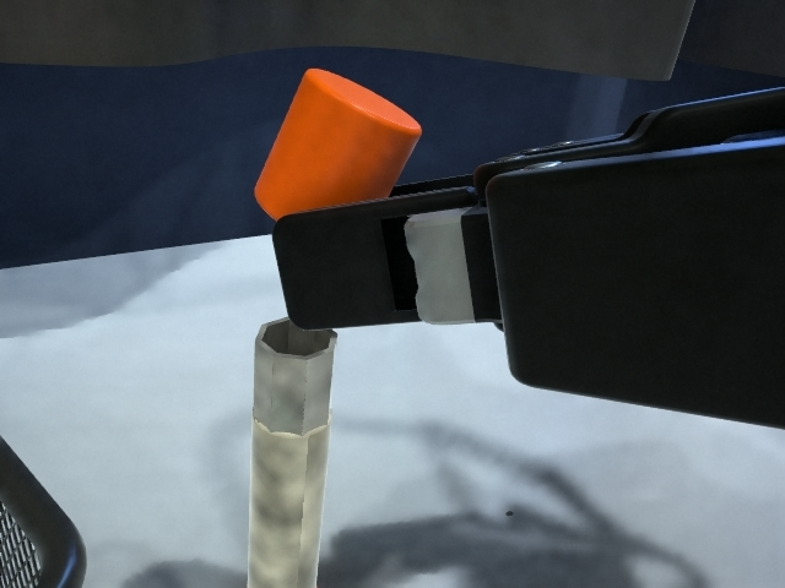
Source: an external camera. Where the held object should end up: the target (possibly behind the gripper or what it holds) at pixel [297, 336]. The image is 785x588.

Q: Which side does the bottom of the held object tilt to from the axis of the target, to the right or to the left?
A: left
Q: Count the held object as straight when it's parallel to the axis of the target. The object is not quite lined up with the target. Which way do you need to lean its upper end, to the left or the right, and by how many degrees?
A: To the left, 21°
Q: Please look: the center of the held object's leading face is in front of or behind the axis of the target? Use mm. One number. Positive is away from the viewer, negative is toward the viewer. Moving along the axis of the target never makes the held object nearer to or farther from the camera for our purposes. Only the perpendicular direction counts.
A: -3.4
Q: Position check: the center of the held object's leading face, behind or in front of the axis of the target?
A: in front
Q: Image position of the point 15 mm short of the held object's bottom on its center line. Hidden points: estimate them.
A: (340, 152)
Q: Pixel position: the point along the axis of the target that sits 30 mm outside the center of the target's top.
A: (303, 214)
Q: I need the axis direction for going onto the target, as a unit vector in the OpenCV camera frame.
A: [-0.11, 0.88, 0.46]
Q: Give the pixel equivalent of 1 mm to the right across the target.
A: 4.4
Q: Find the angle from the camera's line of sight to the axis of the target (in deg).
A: 58 degrees
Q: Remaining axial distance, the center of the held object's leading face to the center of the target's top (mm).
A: 30.7 mm
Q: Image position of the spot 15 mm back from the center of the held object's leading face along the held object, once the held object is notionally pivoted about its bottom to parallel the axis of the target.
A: (313, 144)
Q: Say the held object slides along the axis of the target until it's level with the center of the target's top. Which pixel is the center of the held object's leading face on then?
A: (302, 344)
